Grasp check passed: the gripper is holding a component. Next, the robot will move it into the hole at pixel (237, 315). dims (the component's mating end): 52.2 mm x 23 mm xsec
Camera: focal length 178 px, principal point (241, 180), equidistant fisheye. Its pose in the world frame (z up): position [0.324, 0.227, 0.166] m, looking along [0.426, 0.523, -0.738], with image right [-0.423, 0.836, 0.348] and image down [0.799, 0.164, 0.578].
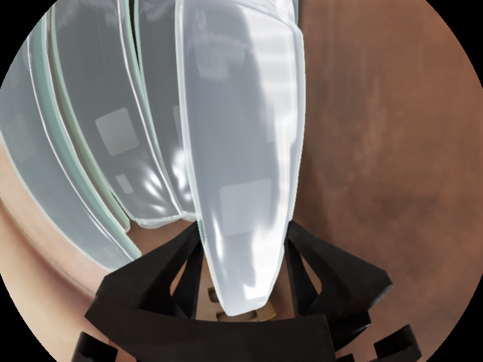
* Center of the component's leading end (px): (244, 304)
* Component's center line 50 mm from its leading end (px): (244, 288)
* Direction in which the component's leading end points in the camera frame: [0.02, 0.87, 0.49]
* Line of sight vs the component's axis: 21 degrees
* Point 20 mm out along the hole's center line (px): (237, 312)
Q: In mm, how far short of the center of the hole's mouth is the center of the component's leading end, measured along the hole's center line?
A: Unclear when looking along the axis: about 9 to 34 mm. A side view would settle it.
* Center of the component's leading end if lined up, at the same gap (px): (237, 313)
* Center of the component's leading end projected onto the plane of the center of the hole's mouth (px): (243, 307)
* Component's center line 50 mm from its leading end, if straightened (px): (248, 293)
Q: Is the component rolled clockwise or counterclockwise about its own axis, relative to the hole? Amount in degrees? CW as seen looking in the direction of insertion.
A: Clockwise, 1 degree
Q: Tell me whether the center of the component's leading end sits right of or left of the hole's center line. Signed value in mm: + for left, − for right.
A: -9
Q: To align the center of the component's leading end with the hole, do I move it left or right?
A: Left
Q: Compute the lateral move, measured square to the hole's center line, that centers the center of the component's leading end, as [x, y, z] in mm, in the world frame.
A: [4.8, -11.1, 7.8]
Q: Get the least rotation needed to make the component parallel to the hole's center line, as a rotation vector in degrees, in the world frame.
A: [-3, 8, -1]
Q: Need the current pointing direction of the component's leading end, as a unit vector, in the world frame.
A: [0.90, 0.42, 0.15]
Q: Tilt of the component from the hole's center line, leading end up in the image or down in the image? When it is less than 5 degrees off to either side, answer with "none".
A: Down
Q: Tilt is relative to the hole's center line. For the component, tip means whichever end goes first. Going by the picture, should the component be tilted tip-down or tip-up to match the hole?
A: tip-up
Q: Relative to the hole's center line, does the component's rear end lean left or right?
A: Left
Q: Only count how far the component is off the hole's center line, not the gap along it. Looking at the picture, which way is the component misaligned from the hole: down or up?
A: Up
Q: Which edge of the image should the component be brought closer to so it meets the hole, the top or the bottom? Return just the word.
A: bottom
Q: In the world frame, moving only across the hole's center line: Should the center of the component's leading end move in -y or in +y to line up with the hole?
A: -y
